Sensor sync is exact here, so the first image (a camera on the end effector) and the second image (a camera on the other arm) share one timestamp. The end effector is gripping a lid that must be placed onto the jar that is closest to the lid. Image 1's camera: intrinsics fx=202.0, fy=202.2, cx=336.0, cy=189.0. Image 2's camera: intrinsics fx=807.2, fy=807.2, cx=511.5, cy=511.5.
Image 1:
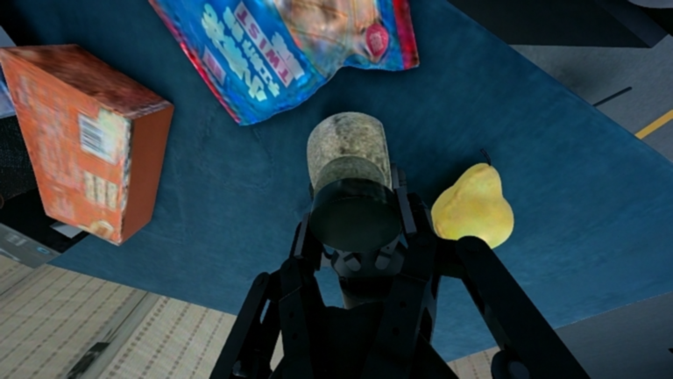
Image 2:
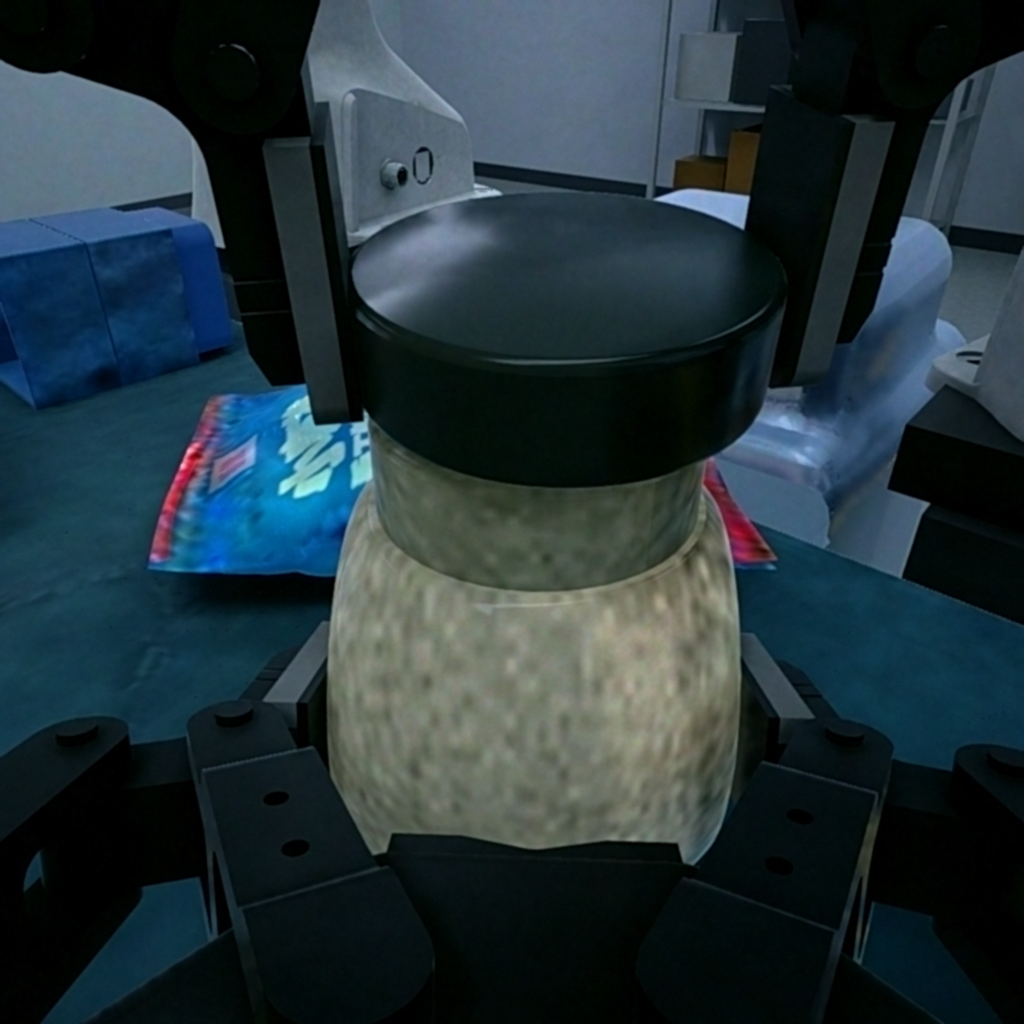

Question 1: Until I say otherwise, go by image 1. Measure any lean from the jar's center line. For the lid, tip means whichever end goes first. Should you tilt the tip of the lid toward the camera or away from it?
away

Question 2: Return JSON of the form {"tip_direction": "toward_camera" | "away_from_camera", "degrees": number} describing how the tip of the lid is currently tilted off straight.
{"tip_direction": "toward_camera", "degrees": 6.5}

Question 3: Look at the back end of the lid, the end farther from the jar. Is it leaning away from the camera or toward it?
Away

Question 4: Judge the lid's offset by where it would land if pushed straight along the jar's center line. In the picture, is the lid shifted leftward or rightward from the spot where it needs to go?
It's shifted rightward.

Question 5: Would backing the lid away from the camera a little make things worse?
Yes
